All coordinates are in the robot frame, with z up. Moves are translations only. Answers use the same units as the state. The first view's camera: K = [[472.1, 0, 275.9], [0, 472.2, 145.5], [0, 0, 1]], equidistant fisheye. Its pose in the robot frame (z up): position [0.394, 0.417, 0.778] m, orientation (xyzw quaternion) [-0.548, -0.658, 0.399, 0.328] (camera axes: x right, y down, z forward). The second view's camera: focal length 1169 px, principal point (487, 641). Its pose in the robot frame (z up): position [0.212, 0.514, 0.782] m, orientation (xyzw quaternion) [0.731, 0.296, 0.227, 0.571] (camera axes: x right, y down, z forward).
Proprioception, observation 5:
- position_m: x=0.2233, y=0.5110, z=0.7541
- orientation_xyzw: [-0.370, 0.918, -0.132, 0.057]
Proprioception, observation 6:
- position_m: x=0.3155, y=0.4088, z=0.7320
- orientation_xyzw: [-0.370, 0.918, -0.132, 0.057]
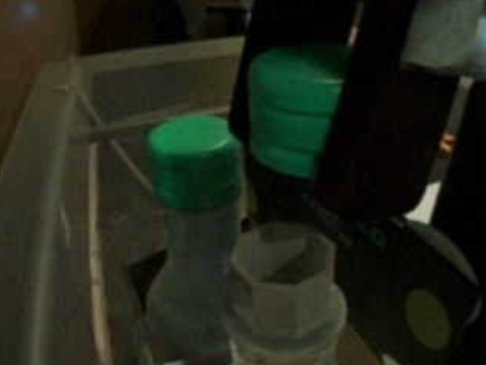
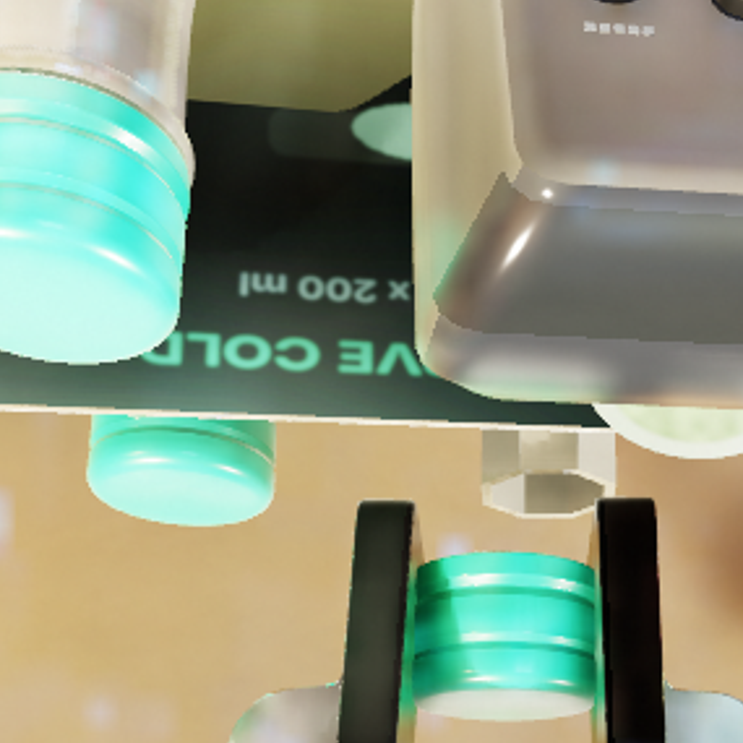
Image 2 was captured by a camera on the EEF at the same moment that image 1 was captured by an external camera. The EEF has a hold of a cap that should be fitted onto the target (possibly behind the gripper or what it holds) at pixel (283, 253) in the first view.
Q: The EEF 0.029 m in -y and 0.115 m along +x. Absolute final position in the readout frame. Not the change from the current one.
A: x=0.4305, y=0.3798, z=0.7320
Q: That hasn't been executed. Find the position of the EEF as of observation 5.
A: x=0.2233, y=0.5110, z=0.7541
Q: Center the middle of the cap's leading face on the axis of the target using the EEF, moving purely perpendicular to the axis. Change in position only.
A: x=0.0130, y=-0.0044, z=0.0000
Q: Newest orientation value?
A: [-0.370, 0.918, -0.132, 0.057]
